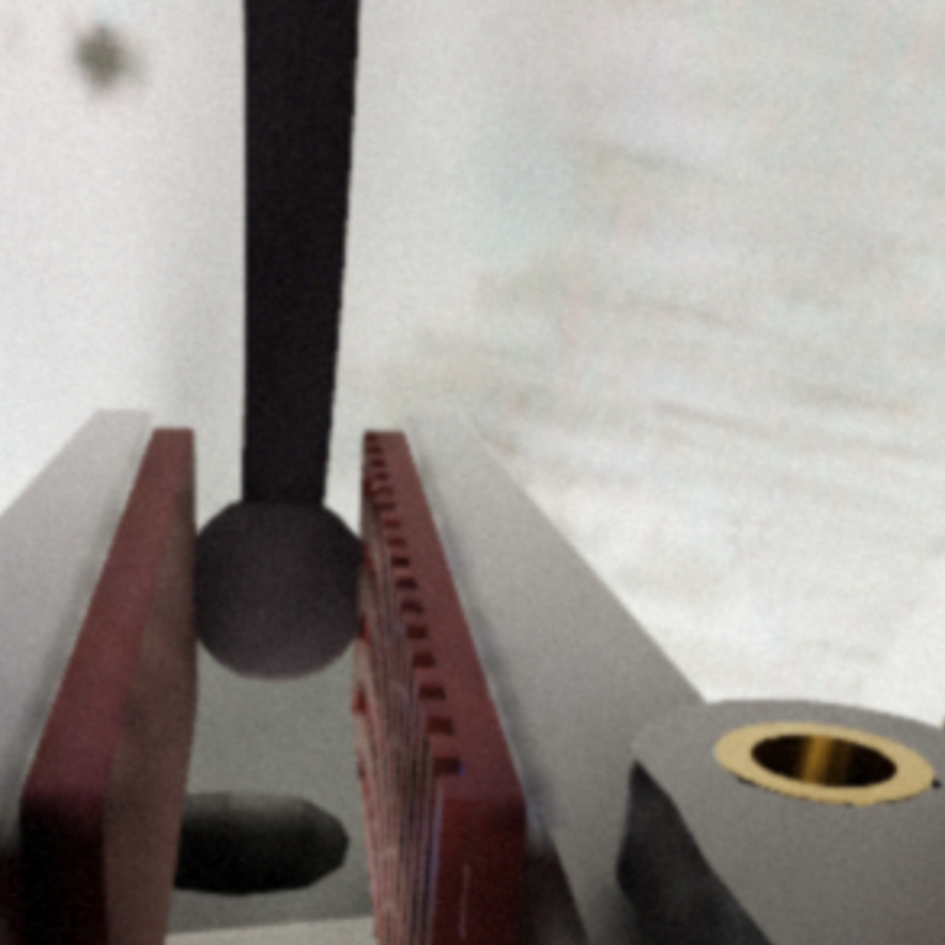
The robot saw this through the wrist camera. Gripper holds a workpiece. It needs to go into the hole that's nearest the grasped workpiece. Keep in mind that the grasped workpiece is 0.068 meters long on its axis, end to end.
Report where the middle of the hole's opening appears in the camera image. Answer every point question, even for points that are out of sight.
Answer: (234, 841)
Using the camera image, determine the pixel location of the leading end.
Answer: (276, 677)
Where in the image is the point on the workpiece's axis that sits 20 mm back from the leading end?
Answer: (278, 416)
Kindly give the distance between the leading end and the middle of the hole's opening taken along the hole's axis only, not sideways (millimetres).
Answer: 13.4 mm
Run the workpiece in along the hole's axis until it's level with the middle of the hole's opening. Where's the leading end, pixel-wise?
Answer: (275, 819)
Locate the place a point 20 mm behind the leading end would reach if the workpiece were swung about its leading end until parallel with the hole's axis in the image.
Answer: (277, 423)
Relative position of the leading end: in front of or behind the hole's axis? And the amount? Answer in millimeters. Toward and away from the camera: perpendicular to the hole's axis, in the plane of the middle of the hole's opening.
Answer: Behind, 3.1 mm
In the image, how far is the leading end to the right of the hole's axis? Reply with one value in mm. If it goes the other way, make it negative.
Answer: 3.4
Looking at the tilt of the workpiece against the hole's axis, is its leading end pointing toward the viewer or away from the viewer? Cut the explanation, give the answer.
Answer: Toward
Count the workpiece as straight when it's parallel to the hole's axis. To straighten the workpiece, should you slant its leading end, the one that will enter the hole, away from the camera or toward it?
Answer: away
